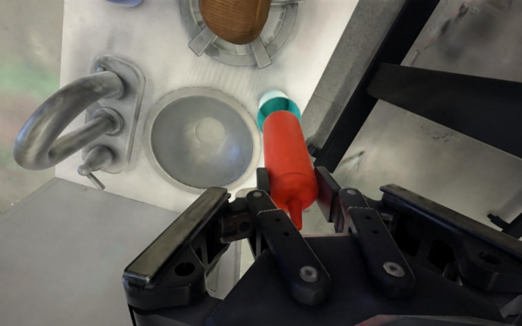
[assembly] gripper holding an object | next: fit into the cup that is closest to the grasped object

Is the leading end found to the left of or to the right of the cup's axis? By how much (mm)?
0.3 mm left
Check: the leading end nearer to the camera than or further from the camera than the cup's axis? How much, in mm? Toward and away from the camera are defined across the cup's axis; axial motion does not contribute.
6.2 mm nearer
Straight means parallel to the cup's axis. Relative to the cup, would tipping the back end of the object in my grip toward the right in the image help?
Yes
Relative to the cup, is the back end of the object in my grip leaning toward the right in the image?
No
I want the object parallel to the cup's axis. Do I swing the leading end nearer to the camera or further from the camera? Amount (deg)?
11.7° further
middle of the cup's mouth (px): [278, 119]
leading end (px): [281, 126]
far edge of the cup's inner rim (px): [285, 138]
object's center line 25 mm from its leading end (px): [283, 141]
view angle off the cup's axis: 17.7°
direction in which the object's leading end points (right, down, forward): [-0.02, -0.63, 0.77]
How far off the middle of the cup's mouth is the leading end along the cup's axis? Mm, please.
Can't tell exactly at this size: about 25 to 53 mm. A closer look would settle it.
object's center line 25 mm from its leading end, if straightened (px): [284, 136]
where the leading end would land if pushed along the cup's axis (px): [276, 114]
